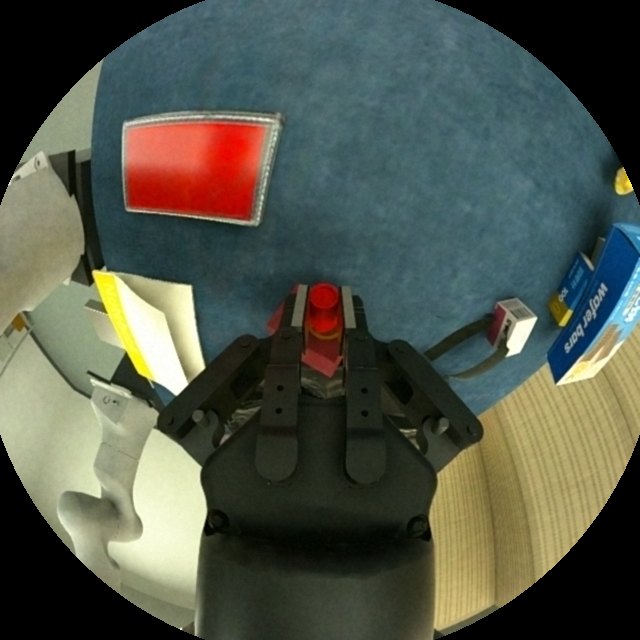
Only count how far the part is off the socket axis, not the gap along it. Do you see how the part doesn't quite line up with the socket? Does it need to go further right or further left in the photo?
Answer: It needs to go further right.

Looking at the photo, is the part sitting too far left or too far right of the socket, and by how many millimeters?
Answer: Too far left, 2.3 mm

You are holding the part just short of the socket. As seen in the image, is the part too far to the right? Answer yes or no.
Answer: No

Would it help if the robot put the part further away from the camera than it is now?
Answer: Yes

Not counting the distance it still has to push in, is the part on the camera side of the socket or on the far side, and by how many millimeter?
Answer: On the camera side, 2.9 mm.
